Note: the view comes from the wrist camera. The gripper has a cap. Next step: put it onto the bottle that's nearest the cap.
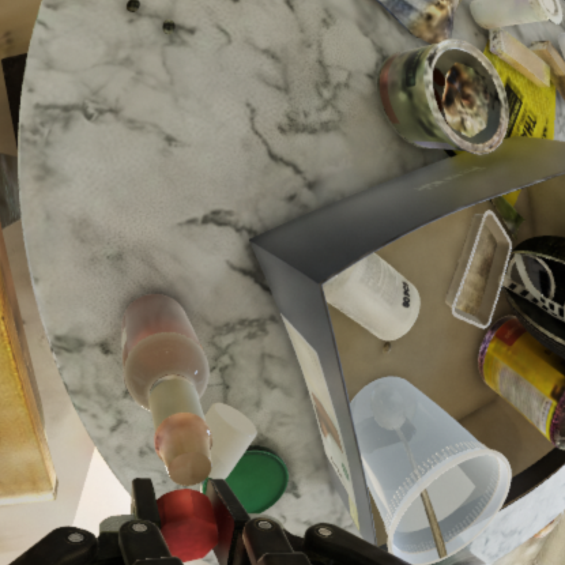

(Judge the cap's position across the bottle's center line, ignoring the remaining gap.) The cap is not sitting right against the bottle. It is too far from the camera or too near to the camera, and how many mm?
Too far from the camera, by 3 mm.
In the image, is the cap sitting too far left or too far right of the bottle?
Left
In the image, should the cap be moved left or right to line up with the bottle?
Right
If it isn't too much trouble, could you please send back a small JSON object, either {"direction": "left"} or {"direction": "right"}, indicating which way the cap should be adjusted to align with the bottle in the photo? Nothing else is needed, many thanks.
{"direction": "right"}
